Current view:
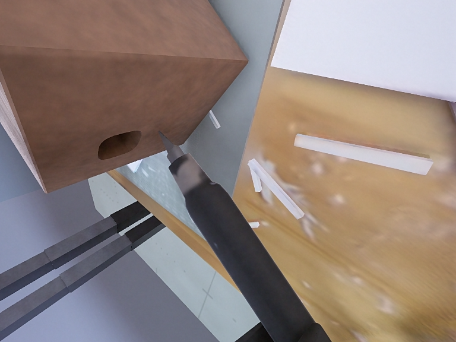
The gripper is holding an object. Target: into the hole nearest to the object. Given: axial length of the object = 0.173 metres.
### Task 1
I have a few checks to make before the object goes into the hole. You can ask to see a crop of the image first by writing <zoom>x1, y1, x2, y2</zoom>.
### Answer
<zoom>80, 50, 260, 230</zoom>
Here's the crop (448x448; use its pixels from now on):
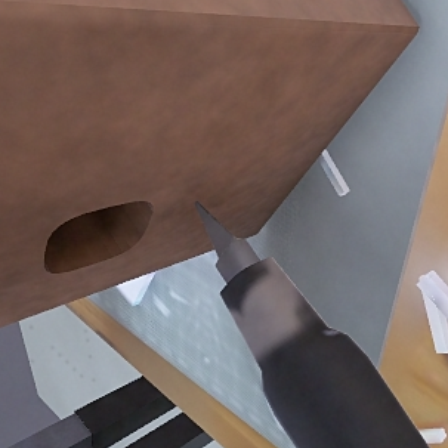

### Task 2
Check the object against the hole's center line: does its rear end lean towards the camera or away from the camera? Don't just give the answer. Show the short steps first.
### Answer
If it were straight, the object would be seen about 68° from end-on
It's seen about 70° from end-on
Its rear end leans 70 - 68 = 2° away from the camera, so its leading end points towards the camera
So: away

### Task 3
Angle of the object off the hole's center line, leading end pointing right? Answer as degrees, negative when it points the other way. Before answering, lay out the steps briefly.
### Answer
Leading end at (196, 202)
50 mm back along its center line: (350, 431)
If it were straight, that would be at (348, 434)
The difference has a component of 3.6 px right
At about 5.64 px/mm, that's 3.6 / 5.64 = 0.6 mm
Its rear end leans asin(0.6 / 50) = 1° that way, so its leading end points left
So: -1

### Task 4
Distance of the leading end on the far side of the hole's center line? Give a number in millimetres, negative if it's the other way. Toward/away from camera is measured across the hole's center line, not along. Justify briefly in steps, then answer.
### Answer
Leading end at (196, 202), hole at (100, 238)
Gap along the axis ≈ 1.1 mm
Pushed straight in, it lands at (192, 197)
Its miss has a component of 5.2 px away from the camera
Scale that way ≈ 2.41 px/mm
Offset = 5.2 / 2.41 = 2.2 mm
So: 2.2

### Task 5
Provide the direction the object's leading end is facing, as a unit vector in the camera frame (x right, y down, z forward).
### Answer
[-0.56, -0.83, -0.01]
